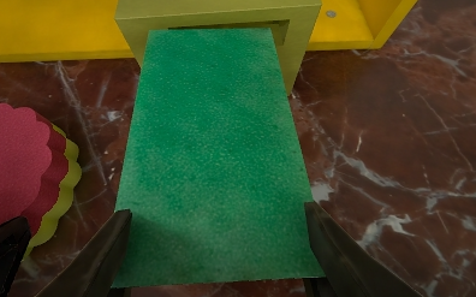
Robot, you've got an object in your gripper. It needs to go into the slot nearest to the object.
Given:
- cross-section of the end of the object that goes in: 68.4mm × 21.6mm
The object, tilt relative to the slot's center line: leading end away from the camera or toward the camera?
away

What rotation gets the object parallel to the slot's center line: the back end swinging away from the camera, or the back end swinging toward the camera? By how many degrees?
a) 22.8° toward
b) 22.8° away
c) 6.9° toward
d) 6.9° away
d

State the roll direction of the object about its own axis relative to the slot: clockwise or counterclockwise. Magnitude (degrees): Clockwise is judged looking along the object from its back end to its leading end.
clockwise, 4.4°

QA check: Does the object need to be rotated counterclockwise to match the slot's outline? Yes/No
Yes

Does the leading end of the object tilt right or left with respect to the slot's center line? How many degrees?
left, 0.8°

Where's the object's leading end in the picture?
[210, 42]

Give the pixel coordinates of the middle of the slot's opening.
[228, 37]

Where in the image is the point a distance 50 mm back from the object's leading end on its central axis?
[213, 113]

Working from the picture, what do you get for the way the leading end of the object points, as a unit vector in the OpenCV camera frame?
[-0.04, -0.80, 0.60]

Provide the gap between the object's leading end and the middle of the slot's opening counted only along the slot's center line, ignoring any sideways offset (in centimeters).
0.38 cm

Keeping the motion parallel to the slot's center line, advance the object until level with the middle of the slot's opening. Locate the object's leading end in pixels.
[210, 38]
